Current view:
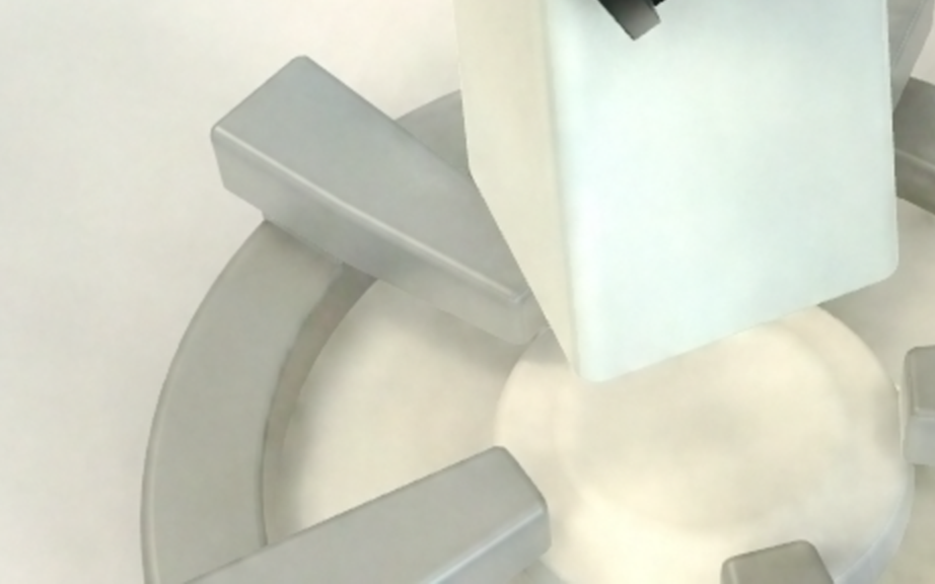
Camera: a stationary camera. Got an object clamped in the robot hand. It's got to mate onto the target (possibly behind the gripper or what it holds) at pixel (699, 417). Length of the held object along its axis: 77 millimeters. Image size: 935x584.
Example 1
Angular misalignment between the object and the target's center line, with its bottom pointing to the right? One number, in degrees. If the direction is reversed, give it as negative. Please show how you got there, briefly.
Bottom at x=676, y=216
20 mm back along its center line: x=665, y=70
If it were straight, that would be at x=675, y=78
The difference has a component of 10.5 px to the left
At about 10.81 px/mm, that's 10.5 / 10.81 = 1.0 mm
Its rear end leans asin(1.0 / 20) = 3° that way, so its bottom points to the right
So: 3

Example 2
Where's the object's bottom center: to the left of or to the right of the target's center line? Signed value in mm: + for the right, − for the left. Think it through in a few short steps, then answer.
Bottom at x=676, y=216, target at x=699, y=417
Gap along the axis ≈ 38.6 mm
Pushed straight on, it lands at x=677, y=433
Its miss has a component of 22.2 px to the left
Scale that way ≈ 8.81 px/mm
Offset = 22.2 / 8.81 = 2.5 mm
So: -2.5

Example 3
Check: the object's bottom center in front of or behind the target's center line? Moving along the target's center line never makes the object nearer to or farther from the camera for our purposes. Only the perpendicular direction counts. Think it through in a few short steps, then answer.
Bottom at x=676, y=216, target at x=699, y=417
Gap along the axis ≈ 38.6 mm
Pushed straight on, it lands at x=677, y=433
Its miss has a component of 15.5 px toward the viewer
Scale that way ≈ 7.3 px/mm
Offset = 15.5 / 7.3 = 2.1 mm
So: In front

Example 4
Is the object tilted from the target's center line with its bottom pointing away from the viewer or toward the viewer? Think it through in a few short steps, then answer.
If it were straight, the object would be seen about 40° from end-on
It's seen about 43° from end-on
Its rear end leans 43 - 40 = 3° away from the viewer, so its bottom points toward the viewer
So: Toward

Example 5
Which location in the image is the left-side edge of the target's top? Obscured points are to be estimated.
x=543, y=415

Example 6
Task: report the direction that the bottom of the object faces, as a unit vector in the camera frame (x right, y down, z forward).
[0.12, 0.69, 0.71]
